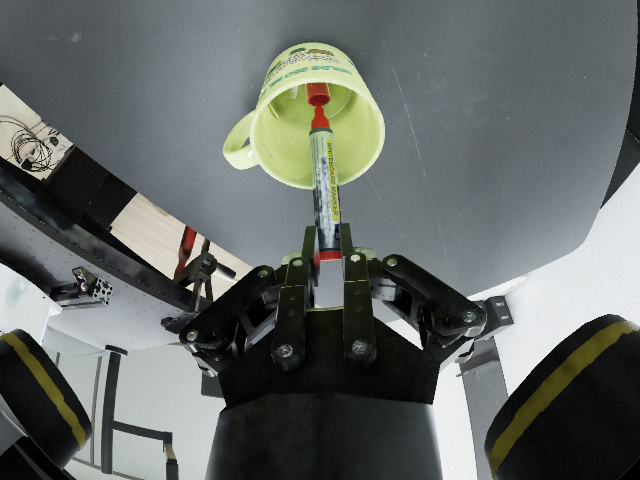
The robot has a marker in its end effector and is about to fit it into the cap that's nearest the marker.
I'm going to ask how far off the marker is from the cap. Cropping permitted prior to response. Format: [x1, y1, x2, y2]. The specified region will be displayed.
[280, 60, 380, 160]
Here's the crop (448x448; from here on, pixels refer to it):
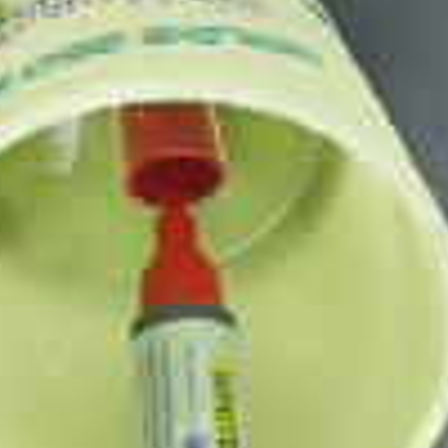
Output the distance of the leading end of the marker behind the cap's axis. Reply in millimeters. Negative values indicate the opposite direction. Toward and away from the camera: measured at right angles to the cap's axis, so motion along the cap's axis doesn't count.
1.5
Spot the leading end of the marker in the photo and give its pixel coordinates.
[172, 192]
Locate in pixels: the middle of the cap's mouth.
[174, 180]
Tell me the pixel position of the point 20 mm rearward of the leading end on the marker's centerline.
[180, 290]
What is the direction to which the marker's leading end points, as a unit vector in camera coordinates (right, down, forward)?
[-0.07, -0.99, 0.10]
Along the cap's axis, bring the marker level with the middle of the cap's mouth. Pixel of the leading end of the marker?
[170, 185]
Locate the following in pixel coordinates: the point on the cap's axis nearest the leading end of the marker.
[175, 187]
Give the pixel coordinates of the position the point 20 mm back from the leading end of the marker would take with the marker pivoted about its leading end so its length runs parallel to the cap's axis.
[187, 289]
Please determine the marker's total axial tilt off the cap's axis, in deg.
3
